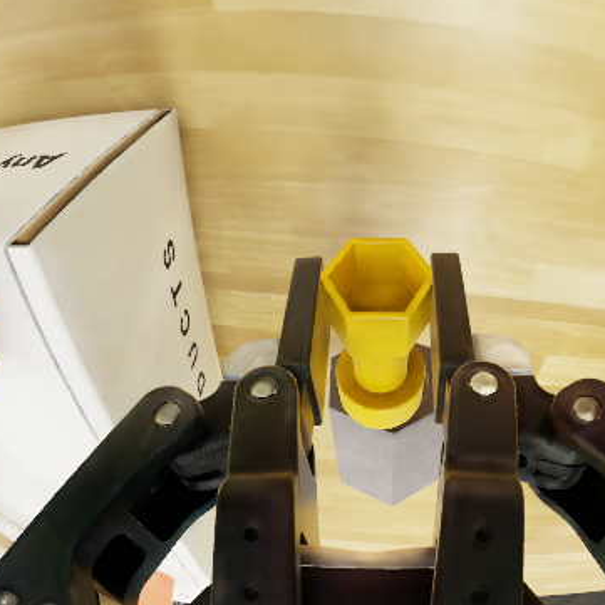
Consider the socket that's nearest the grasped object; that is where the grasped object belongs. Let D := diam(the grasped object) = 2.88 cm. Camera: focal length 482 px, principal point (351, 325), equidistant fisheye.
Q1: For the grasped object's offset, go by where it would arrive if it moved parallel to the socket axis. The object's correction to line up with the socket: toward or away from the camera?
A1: Away
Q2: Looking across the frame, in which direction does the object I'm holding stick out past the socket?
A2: To the left.
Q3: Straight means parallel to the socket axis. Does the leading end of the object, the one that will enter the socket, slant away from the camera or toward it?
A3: away
